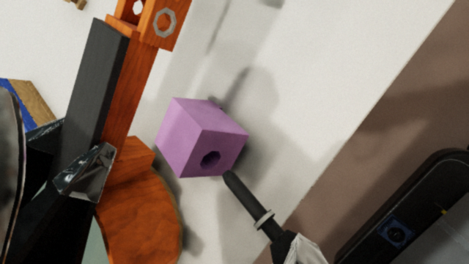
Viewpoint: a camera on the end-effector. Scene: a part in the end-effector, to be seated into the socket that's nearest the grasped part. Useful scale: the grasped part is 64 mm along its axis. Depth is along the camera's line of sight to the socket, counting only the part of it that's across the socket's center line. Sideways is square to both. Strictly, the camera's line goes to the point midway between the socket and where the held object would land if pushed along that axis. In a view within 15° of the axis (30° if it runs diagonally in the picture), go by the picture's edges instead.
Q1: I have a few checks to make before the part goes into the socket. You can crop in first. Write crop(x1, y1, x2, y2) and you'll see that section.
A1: crop(180, 130, 280, 230)
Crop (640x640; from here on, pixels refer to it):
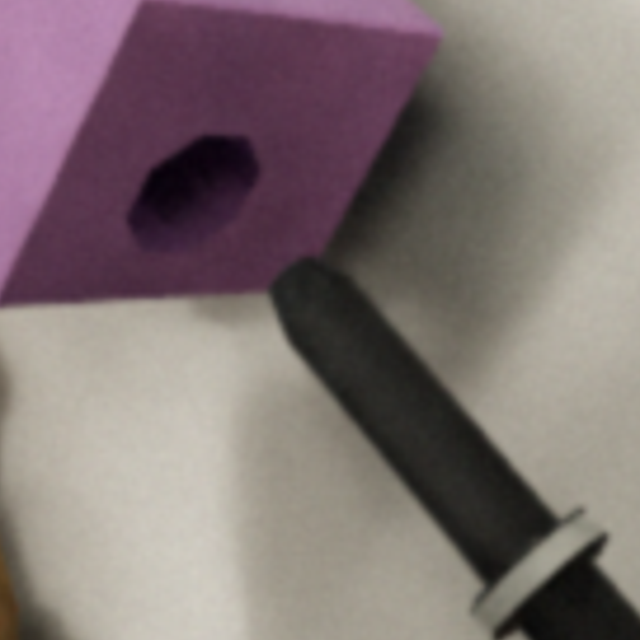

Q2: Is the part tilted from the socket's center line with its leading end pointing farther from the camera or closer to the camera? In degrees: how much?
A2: closer, 13°

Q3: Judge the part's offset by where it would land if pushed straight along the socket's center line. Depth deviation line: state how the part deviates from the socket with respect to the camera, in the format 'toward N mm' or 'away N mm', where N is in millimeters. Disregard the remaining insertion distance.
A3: away 2 mm

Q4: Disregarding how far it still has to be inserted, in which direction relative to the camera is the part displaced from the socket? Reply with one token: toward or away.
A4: away
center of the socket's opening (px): [195, 194]
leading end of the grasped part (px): [290, 274]
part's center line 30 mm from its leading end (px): [535, 569]
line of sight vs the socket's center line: 53°
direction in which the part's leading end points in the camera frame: [-0.62, -0.66, 0.43]
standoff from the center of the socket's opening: 11 mm
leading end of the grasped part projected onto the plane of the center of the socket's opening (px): [217, 191]
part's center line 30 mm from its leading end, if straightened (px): [528, 547]
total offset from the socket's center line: 2 mm
